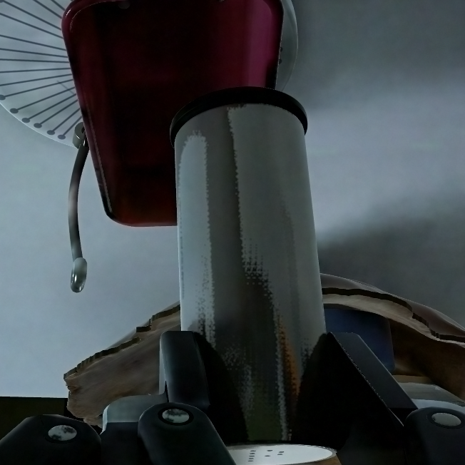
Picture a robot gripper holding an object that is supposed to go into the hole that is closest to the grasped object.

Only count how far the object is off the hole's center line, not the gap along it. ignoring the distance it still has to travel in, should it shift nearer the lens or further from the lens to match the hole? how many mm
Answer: further from the lens, 11 mm
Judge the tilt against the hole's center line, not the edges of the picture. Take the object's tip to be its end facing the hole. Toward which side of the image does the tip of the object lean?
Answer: Left
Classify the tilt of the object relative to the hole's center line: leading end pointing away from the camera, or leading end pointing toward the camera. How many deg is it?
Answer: 4 deg toward
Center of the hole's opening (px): (177,133)
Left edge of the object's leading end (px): (169,130)
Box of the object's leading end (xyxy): [169, 84, 306, 160]
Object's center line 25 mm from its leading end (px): (243,214)
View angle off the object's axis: 57 deg
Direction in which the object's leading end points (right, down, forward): [0.01, -0.93, 0.37]
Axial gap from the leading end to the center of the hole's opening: 7 mm
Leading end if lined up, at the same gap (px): (177,154)
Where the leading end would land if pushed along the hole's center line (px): (236,103)
